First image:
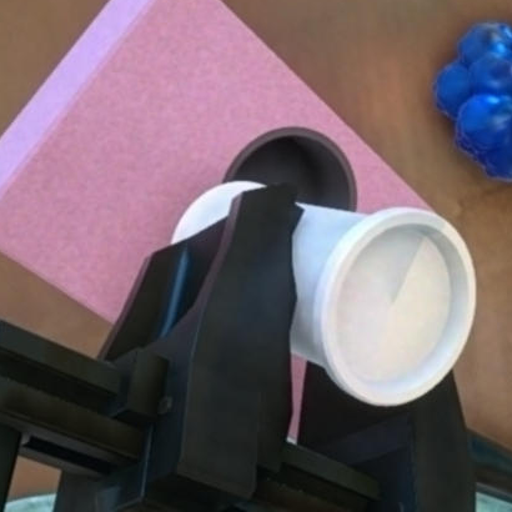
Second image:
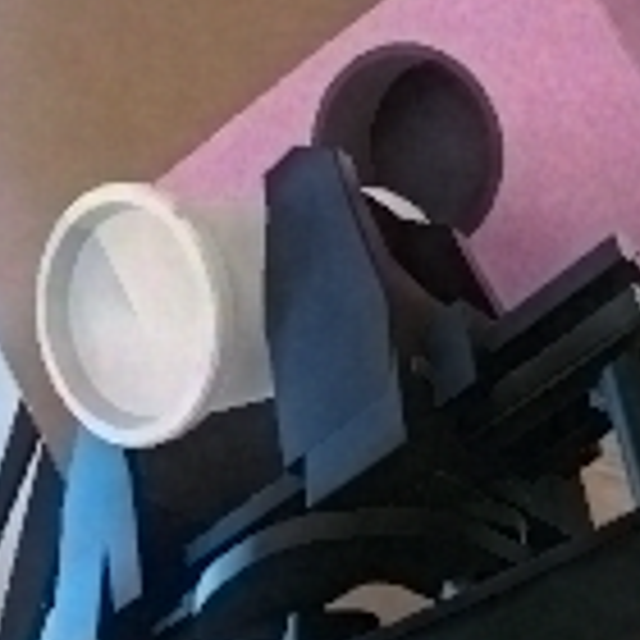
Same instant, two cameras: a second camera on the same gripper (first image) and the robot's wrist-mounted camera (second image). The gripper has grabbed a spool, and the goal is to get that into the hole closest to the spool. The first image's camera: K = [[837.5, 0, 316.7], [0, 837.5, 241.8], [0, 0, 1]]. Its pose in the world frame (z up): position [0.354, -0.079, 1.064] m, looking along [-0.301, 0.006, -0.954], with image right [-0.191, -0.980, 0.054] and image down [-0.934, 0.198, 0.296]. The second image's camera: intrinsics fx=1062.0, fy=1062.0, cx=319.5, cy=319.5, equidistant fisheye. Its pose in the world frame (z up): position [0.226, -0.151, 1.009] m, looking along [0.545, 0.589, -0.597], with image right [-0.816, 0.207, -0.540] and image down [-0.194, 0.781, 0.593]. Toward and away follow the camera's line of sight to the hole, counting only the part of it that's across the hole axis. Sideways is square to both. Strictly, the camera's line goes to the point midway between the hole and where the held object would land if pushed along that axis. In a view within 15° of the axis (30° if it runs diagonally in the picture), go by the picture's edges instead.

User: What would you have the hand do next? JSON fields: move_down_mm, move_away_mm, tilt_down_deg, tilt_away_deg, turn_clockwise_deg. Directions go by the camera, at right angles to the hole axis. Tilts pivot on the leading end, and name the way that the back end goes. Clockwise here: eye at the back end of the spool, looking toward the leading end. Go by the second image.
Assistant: {"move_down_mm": -18.7, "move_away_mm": -4.0, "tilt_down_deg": 6, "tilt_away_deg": -1, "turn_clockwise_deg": 0}
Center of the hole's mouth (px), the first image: [290, 205]
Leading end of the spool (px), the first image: [238, 257]
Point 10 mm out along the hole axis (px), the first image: [313, 214]
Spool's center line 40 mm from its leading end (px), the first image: [365, 296]
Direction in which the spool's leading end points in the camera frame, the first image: [-0.57, -0.14, 0.81]
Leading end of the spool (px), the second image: [364, 288]
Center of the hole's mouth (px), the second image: [402, 152]
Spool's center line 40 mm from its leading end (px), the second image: [177, 309]
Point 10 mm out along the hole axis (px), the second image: [370, 155]
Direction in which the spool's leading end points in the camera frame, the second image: [0.58, -0.08, 0.81]
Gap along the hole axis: 12.9 mm
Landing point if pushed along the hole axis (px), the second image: [406, 274]
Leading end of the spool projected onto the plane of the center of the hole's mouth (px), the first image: [212, 243]
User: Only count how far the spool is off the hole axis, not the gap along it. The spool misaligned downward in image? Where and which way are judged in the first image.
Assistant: Yes
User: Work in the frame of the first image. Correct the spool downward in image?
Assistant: No
